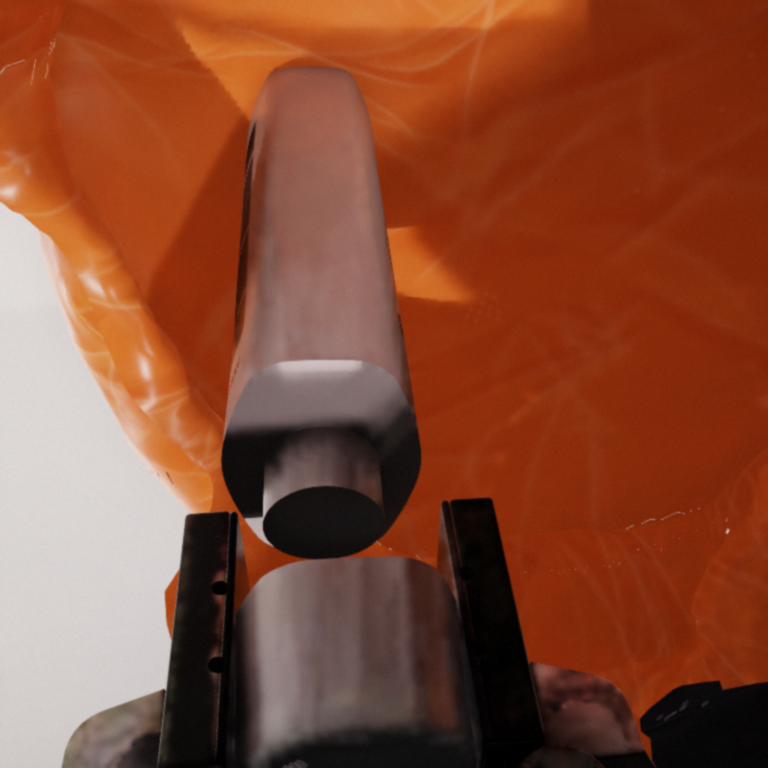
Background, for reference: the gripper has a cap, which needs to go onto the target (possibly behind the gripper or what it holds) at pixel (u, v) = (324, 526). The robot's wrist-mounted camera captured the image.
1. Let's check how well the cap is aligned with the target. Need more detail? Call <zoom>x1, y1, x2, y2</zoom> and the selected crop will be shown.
<zoom>130, 358, 540, 768</zoom>
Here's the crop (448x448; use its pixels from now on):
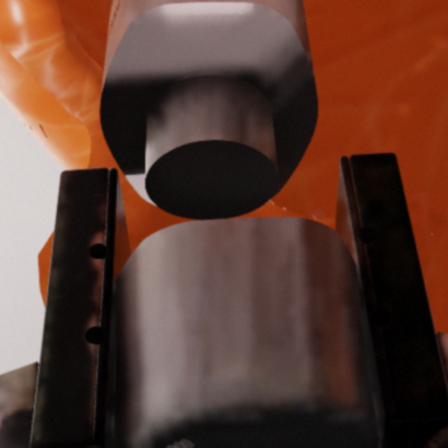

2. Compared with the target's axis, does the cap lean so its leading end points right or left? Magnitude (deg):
left, 1 degree

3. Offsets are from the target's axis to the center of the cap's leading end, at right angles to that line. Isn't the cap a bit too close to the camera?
No

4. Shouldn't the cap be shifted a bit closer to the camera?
Yes

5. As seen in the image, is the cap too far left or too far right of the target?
Too far right

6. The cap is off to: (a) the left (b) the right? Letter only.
b

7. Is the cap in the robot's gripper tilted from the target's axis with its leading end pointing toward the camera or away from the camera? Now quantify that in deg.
toward, 8 degrees

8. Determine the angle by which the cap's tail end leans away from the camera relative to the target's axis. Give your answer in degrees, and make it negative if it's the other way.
8
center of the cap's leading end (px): [236, 301]
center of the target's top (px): [212, 183]
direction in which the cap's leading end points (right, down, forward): [-0.08, -0.79, 0.61]
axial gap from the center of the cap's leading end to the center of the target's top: 16.5 mm
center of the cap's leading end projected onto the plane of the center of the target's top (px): [231, 194]
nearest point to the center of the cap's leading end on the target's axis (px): [215, 290]
